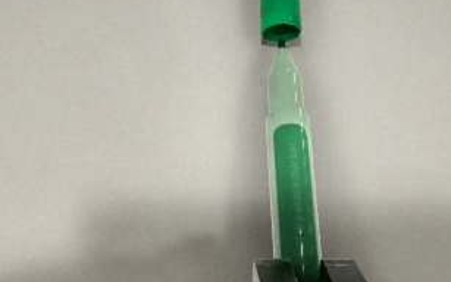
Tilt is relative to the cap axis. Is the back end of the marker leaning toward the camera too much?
Yes
